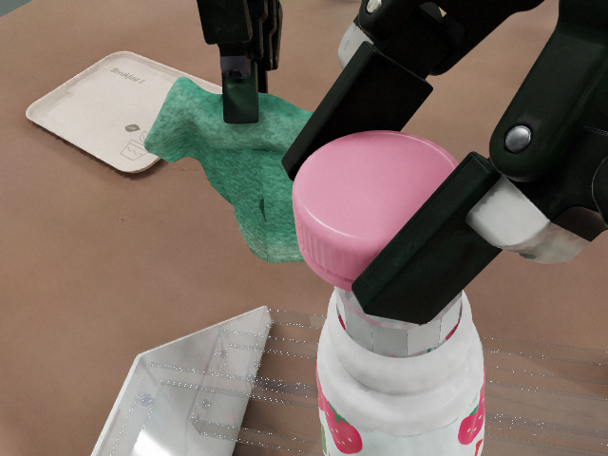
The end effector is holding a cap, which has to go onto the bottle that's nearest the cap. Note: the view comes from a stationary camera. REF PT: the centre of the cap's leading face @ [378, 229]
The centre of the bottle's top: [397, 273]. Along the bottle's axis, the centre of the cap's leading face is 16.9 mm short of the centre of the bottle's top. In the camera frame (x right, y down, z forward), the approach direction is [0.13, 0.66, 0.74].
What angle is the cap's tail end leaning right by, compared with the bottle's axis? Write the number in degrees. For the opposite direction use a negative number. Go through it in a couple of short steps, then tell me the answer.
Lower end at [378, 229]
10 mm back along its center line: [378, 200]
If it were straight, that would be at [377, 200]
The difference has a component of 1.5 px right
At about 4.35 px/mm, that's 1.5 / 4.35 = 0.3 mm
Its tail end leans asin(0.3 / 10) = 2° that way, so its lower end points left
Answer: 2
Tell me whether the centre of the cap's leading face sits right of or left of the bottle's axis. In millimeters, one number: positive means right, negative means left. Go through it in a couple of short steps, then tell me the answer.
Lower end at [378, 229], bottle at [397, 273]
Gap along the axis ≈ 16.9 mm
Pushed straight on, it lands at [380, 270]
Its miss has a component of 17.5 px left
Scale that way ≈ 3.78 px/mm
Offset = 17.5 / 3.78 = 4.6 mm
Answer: -4.6
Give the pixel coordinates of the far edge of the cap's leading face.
[377, 174]
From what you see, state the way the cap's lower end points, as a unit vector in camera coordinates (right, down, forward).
[0.09, 0.68, 0.73]
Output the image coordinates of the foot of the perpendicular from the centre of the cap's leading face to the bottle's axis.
[397, 231]
